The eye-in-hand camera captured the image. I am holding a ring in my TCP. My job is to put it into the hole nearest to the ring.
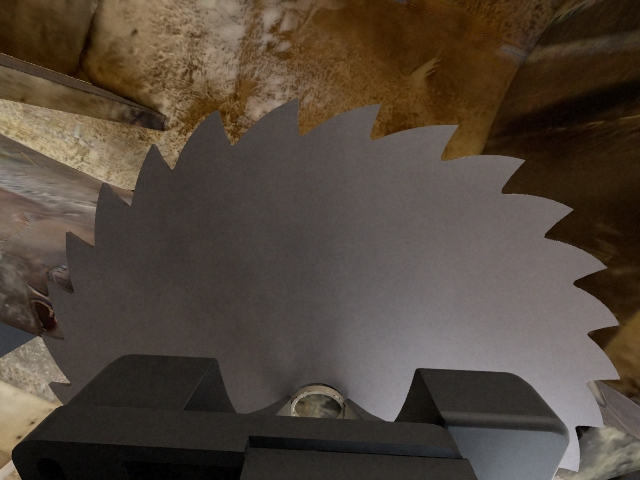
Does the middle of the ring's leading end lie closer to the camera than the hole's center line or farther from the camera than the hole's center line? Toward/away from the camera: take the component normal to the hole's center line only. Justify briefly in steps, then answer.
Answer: Leading end at (318, 406), hole at (317, 405)
Gap along the axis ≈ 2.3 mm
Pushed straight in, it lands at (318, 403)
Its miss has a component of 2.5 px closer to the camera
Scale that way ≈ 1.45 px/mm
Offset = 2.5 / 1.45 = 1.7 mm
Answer: closer
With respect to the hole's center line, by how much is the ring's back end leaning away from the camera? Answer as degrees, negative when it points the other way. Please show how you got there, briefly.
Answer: If it were straight, the ring would be seen about 48° from end-on
It's seen about 51° from end-on
Its back end leans 51 - 48 = 3° farther from the camera, so its leading end points closer to the camera
Answer: 3
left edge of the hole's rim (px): (289, 403)
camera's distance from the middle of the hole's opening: 17.2 cm
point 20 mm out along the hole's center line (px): (315, 441)
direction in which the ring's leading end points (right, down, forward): [0.04, -0.33, 0.94]
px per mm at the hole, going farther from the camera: 1.4
